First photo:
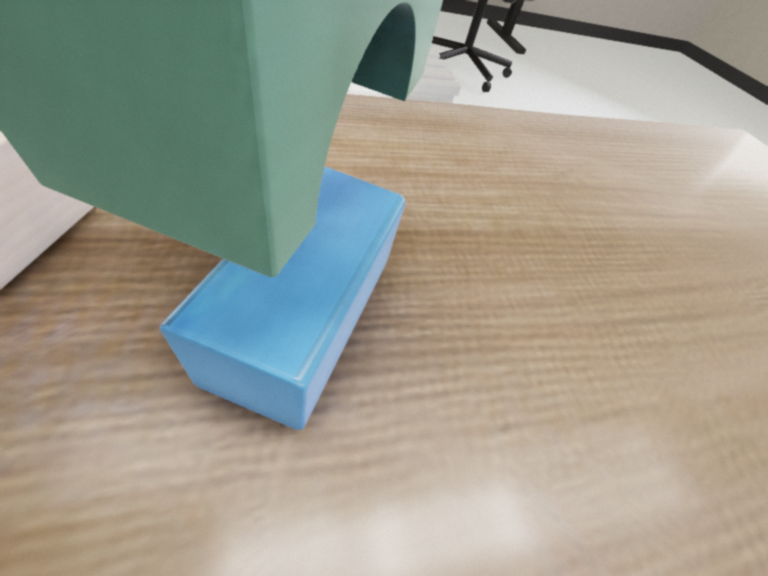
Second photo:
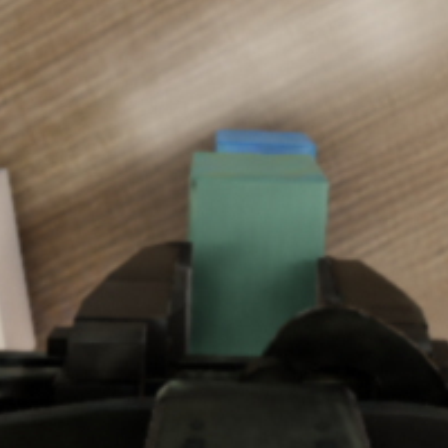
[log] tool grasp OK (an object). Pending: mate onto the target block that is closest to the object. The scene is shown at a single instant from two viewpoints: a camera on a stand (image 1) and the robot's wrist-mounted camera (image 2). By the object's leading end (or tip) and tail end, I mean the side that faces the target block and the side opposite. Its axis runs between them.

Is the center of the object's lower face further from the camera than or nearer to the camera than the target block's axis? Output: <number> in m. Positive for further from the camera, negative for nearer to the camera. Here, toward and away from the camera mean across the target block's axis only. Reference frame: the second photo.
-0.0018

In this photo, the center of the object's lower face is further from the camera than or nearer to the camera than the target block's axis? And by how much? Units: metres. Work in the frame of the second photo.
Nearer, 0.0018 m

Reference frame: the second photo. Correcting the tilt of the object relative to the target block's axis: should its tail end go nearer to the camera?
Yes

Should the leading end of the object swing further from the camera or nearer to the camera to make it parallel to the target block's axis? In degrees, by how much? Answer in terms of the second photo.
Further, 2°

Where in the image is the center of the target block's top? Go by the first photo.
(309, 245)

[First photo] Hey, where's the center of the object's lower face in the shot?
(289, 115)

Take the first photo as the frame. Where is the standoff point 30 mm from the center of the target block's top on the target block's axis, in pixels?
(310, 114)

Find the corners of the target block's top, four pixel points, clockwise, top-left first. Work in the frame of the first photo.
(313, 159), (407, 195), (302, 390), (153, 325)

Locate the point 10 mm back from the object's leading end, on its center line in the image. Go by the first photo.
(286, 47)

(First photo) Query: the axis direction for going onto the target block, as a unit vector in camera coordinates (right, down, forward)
[-0.18, 0.60, 0.78]

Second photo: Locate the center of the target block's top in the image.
(260, 245)

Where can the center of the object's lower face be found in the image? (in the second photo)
(247, 269)

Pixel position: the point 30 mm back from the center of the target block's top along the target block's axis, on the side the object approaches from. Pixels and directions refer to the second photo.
(264, 277)

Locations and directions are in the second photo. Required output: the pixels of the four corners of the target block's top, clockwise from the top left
(216, 140), (316, 145), (303, 345), (205, 343)

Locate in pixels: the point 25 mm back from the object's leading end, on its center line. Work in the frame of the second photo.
(249, 307)

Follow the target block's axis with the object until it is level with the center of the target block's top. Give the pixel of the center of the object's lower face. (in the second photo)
(246, 240)

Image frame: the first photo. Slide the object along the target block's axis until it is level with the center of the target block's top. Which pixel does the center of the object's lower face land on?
(294, 235)
